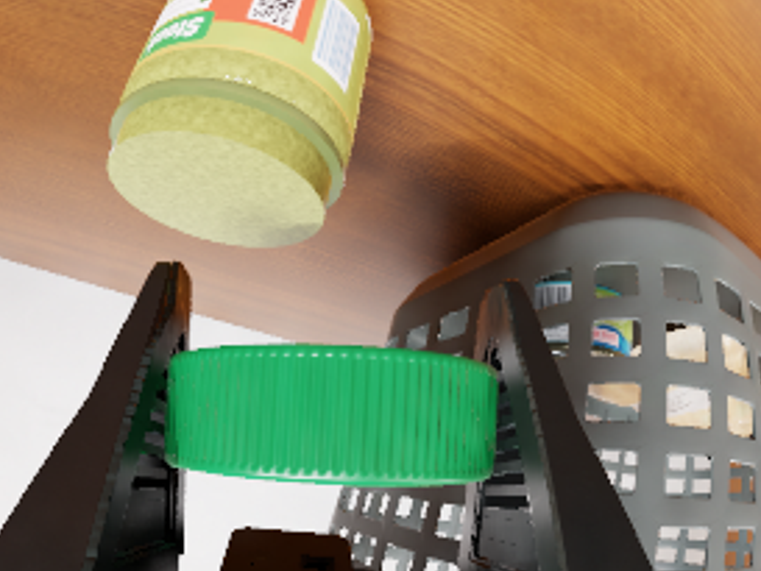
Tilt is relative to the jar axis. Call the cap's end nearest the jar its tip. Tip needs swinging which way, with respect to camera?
Away from the camera.
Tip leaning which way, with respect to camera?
Toward the camera.
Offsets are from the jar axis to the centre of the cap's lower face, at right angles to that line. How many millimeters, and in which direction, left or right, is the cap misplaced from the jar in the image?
35.7 mm, right
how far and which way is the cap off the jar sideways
35.7 mm right
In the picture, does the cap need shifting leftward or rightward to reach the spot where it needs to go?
It needs shifting leftward.
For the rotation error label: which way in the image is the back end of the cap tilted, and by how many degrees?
Right, 9°
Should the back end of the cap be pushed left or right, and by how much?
Left, 9°
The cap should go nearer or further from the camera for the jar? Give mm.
Further, 19.5 mm.
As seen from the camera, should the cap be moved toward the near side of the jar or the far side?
far
